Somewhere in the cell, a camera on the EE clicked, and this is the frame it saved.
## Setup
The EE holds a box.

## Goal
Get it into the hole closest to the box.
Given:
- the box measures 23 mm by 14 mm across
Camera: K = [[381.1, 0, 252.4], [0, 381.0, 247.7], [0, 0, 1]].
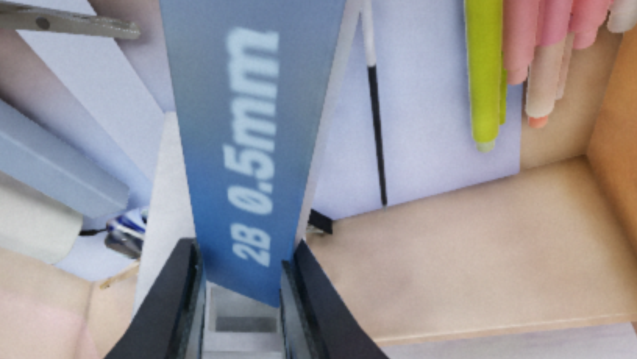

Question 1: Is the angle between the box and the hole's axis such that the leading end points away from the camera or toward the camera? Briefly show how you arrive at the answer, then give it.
Leading end at (249, 274)
50 mm back along its center line: (256, 129)
If it were straight, that would be at (256, 152)
The difference has a component of 23.6 px away from the camera
At about 4.48 px/mm, that's 23.6 / 4.48 = 5.3 mm
Its tail end leans asin(5.3 / 50) = 6° that way, so its leading end points toward the camera
So: toward
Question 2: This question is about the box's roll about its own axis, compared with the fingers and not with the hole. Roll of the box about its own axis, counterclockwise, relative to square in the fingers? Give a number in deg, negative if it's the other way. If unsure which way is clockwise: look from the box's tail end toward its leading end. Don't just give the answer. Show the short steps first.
Across its leading end, its midline runs from (212, 260) to (288, 289)
Square in the fingers, that would run from (208, 274) to (290, 274)
So it's rolled about 24° clockwise
So: -24
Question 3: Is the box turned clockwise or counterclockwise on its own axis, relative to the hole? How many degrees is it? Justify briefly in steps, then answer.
Across its leading end, its midline runs from (212, 260) to (288, 289)
Matched to the hole, that would run from (208, 273) to (290, 275)
So it's rolled about 22° clockwise
So: clockwise, 22°
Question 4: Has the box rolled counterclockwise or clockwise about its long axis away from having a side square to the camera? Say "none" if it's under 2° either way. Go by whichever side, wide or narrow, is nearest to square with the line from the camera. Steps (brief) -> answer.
Across its leading end, its midline runs from (212, 260) to (288, 289)
Square to the camera, that would run from (208, 272) to (290, 276)
So it's rolled about 21° clockwise
So: clockwise
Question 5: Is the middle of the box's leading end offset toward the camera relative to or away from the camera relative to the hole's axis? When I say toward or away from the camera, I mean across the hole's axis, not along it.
away
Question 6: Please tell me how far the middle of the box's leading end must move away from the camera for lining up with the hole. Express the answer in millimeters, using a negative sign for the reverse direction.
-5.2
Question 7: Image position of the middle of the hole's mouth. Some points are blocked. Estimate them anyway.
(247, 309)
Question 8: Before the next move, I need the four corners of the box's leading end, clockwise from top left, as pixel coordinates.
(223, 242), (296, 269), (279, 310), (201, 279)
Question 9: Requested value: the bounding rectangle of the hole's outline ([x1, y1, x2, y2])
[207, 286, 286, 333]
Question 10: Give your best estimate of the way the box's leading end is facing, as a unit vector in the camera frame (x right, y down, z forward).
[-0.03, 0.55, 0.83]
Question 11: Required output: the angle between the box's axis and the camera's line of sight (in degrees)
30°
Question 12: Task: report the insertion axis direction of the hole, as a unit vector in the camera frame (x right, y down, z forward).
[-0.03, 0.46, 0.89]
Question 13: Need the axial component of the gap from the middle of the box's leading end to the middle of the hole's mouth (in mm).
14.6 mm
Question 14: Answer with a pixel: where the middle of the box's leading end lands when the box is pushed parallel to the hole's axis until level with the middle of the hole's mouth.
(248, 293)
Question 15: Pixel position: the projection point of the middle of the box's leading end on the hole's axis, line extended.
(248, 291)
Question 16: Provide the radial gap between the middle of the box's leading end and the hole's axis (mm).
5.2 mm
